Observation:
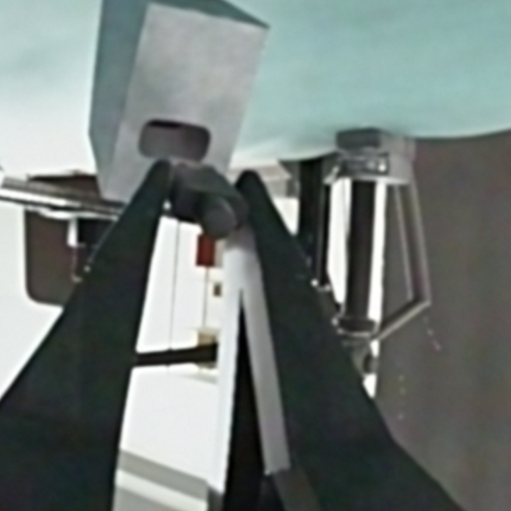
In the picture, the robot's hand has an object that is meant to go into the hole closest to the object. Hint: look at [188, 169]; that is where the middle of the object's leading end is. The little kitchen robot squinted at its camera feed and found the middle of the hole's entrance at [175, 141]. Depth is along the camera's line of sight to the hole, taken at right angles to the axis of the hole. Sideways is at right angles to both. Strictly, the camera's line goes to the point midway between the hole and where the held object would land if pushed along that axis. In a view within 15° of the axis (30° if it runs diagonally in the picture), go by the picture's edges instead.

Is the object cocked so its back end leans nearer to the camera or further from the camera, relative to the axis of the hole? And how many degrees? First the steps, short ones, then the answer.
If it were straight, the object would be seen about 30° from end-on
It's seen about 17° from end-on
Its back end leans 30 - 17 = 13° nearer to the camera, so its leading end points further from the camera
Answer: 13° nearer
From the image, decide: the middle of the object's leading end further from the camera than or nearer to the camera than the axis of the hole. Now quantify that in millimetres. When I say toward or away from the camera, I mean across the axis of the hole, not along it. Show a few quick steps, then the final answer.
Leading end at [188, 169], hole at [175, 141]
Gap along the axis ≈ 3.8 mm
Pushed straight in, it lands at [184, 162]
Its miss has a component of 22.8 px further from the camera
Scale that way ≈ 3.75 px/mm
Offset = 22.8 / 3.75 = 6.1 mm
Answer: 6.1 mm further
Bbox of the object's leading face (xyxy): [160, 155, 215, 183]
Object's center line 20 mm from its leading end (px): [202, 195]
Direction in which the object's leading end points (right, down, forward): [-0.11, -0.21, 0.97]
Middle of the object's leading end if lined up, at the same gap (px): [178, 148]
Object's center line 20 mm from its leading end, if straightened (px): [212, 212]
